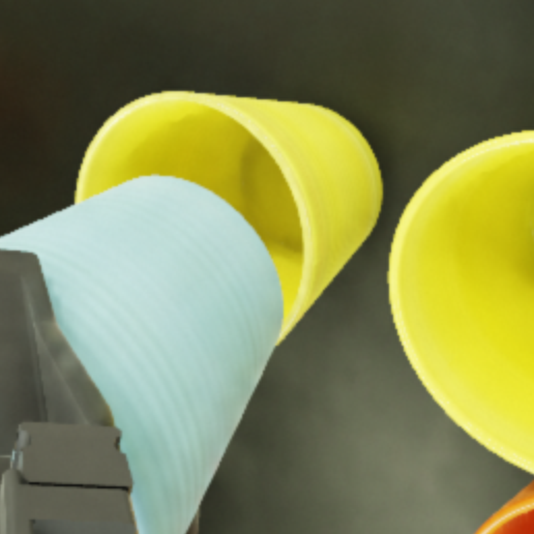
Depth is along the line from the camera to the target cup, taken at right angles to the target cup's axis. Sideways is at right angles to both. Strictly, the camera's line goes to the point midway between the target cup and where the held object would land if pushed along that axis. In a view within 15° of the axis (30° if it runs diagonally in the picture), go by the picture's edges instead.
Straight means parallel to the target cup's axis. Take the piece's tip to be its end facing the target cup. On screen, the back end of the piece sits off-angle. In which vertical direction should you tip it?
Up

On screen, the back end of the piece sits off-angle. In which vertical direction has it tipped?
Down

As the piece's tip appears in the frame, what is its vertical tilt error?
Tip tilted up

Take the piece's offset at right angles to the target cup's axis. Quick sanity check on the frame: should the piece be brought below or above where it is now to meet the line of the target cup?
Above

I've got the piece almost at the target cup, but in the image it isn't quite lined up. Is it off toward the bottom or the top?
bottom

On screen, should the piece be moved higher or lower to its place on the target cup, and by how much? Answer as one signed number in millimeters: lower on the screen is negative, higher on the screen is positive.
+10.7 mm

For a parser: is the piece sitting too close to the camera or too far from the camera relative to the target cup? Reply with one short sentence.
It is too close to the camera.
